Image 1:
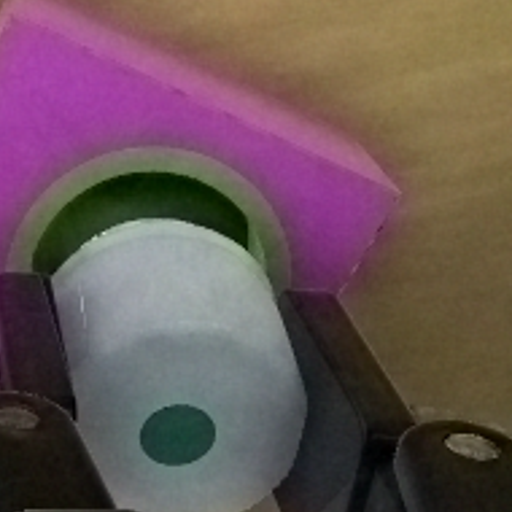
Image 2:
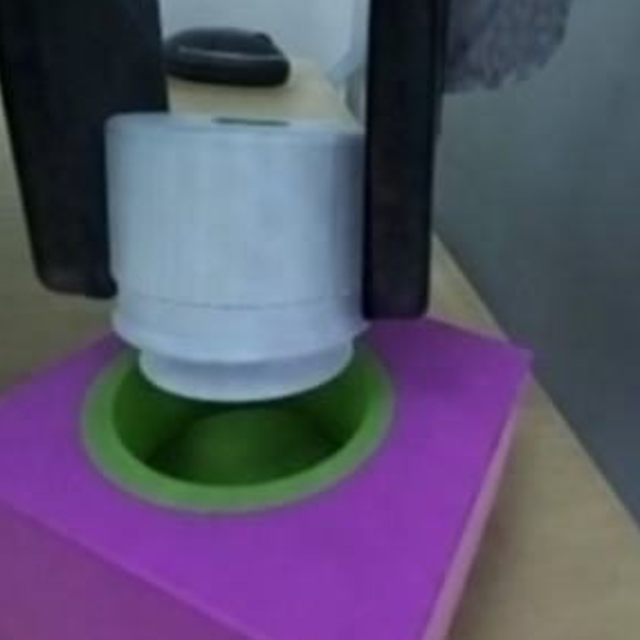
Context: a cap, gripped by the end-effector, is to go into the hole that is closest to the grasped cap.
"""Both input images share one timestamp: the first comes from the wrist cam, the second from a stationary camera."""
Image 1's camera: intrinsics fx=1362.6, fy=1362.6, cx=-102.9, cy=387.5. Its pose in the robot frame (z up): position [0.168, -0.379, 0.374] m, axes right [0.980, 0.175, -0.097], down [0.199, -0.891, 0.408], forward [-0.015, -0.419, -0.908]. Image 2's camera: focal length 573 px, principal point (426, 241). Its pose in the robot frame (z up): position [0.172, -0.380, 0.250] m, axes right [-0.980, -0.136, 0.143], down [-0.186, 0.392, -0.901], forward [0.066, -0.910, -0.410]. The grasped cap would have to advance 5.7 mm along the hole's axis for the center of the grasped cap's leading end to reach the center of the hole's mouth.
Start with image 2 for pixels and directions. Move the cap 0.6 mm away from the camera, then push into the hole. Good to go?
Not yet. That move goes the wrong way. Tilt the cap's rear end 11° toward the camera, pivoting on its leading end. Move the cap 0.6 mm toward the camera. Then push it straight in.
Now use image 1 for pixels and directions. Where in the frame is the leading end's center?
(148, 304)
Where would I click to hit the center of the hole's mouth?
(146, 285)
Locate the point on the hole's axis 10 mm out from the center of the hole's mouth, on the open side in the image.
(151, 312)
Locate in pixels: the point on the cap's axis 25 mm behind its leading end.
(173, 416)
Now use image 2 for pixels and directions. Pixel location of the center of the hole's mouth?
(249, 389)
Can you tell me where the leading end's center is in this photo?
(251, 350)
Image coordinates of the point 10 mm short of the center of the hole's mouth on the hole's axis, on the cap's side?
(250, 324)
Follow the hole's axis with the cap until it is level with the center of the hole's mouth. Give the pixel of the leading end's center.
(250, 386)
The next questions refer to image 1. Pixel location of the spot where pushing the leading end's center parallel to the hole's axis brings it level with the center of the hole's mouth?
(145, 289)
